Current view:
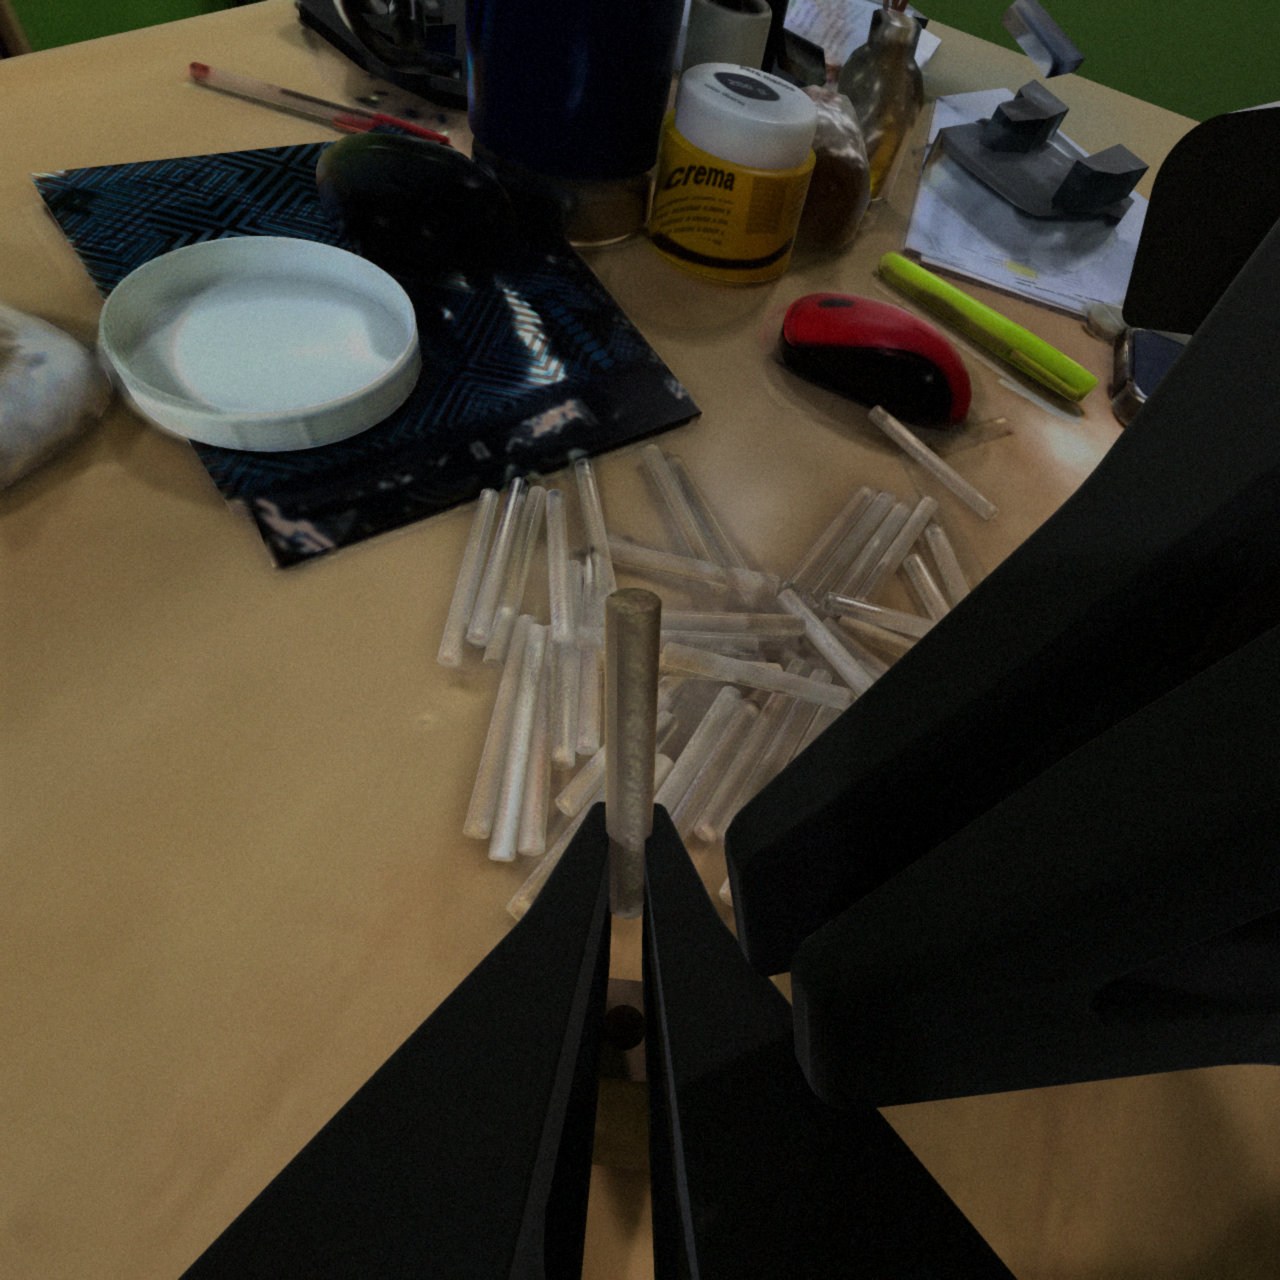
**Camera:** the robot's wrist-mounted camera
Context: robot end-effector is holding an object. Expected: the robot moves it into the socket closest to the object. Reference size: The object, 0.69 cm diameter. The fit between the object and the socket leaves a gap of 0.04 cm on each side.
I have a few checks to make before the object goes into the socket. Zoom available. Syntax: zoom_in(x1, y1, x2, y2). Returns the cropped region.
zoom_in(410, 620, 850, 1060)
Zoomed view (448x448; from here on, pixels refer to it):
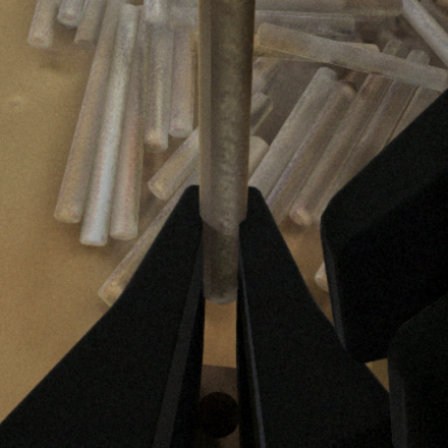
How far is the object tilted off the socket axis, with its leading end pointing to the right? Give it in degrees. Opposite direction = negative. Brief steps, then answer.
Leading end at [222, 287]
30 mm back along its center line: [224, 136]
If it were straight, that would be at [227, 146]
The difference has a component of 3.0 px to the left
At about 7.56 px/mm, that's 3.0 / 7.56 = 0.4 mm
Its tail end leans asin(0.4 / 30) = 1° that way, so its leading end points to the right
=> +1
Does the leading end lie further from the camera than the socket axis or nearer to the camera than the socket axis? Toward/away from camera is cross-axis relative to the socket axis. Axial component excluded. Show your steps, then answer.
Leading end at [222, 287], socket at [217, 414]
Gap along the axis ≈ 26.4 mm
Pushed straight in, it lands at [218, 379]
Its miss has a component of 35.1 px further from the camera
Scale that way ≈ 5.9 px/mm
Offset = 35.1 / 5.9 = 5.9 mm
=> Further
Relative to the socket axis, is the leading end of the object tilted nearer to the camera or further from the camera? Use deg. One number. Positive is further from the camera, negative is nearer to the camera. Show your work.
Leading end at [222, 287]
30 mm back along its center line: [224, 136]
If it were straight, that would be at [227, 146]
The difference has a component of 10.0 px further from the camera
At about 5.29 px/mm, that's 10.0 / 5.29 = 1.9 mm
Its tail end leans asin(1.9 / 30) = 4° that way, so its leading end points nearer to the camera
=> -4
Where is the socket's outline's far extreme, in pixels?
[218, 391]
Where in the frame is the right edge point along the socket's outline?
[240, 415]
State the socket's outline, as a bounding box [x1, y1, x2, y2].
[195, 391, 239, 438]
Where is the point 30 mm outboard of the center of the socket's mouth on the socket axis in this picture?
[221, 308]
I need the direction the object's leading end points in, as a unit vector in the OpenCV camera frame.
[-0.02, 0.87, 0.49]
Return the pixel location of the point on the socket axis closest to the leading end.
[221, 323]
